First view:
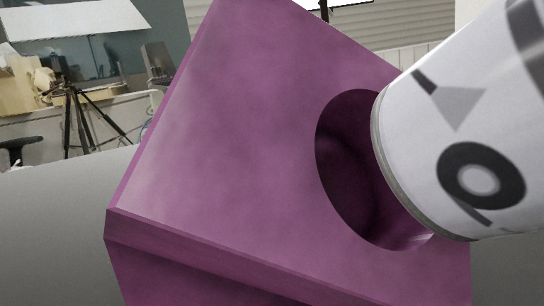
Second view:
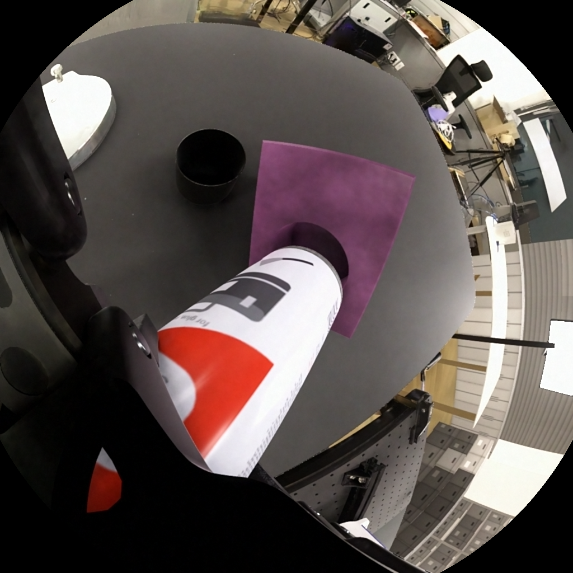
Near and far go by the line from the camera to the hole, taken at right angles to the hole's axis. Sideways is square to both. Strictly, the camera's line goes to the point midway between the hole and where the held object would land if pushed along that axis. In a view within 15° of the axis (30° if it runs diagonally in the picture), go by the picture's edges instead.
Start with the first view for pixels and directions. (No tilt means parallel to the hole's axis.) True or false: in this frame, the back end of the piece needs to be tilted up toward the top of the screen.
False
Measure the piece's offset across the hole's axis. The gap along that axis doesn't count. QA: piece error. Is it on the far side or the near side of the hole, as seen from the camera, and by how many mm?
Far side, 9.2 mm
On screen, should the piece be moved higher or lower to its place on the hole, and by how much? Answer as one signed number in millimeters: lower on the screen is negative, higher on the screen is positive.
+3.3 mm
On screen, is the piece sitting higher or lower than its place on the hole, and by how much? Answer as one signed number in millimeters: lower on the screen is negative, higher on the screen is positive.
-3.3 mm
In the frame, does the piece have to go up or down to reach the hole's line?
It has to go up in the frame.
